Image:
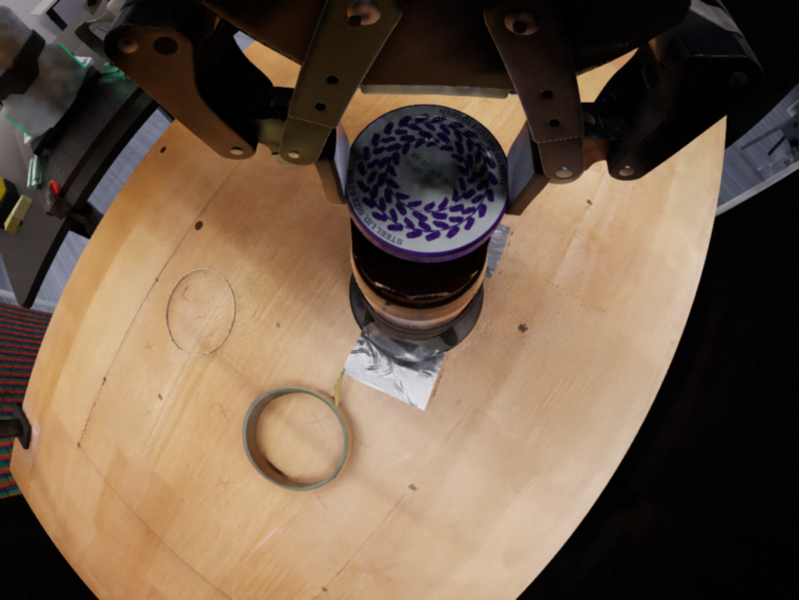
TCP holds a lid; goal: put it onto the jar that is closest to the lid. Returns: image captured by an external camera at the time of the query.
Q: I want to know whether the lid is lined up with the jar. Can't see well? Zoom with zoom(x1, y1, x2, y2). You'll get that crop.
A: zoom(240, 40, 590, 390)
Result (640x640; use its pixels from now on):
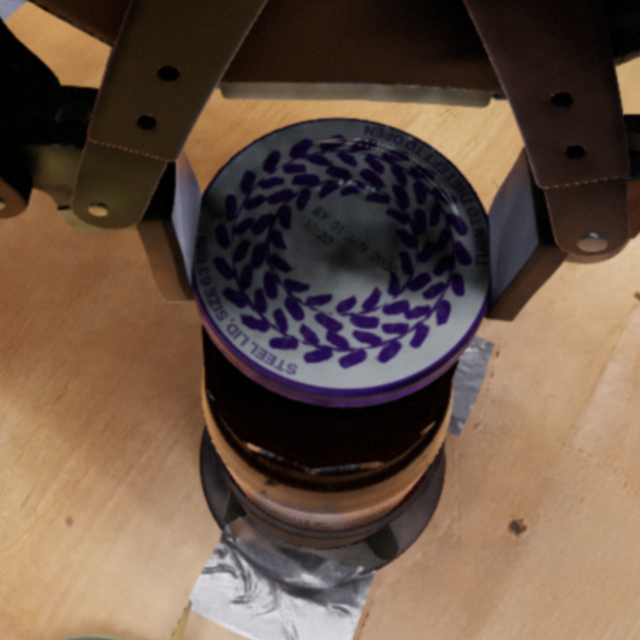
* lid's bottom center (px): x=341, y=259
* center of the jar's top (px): x=329, y=341
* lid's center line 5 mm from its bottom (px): x=342, y=249
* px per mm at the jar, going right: 4.4
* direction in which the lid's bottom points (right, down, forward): [0.03, 0.07, 1.00]
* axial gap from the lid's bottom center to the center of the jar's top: 12.5 mm
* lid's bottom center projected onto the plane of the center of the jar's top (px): x=340, y=284
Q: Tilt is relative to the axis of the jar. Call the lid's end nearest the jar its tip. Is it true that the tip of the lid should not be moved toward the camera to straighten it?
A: No
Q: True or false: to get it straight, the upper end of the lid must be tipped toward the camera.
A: False
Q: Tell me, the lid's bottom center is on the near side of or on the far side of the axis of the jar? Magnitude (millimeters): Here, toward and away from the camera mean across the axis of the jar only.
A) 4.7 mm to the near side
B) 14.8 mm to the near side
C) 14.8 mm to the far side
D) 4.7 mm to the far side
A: C
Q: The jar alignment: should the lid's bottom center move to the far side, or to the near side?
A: near side
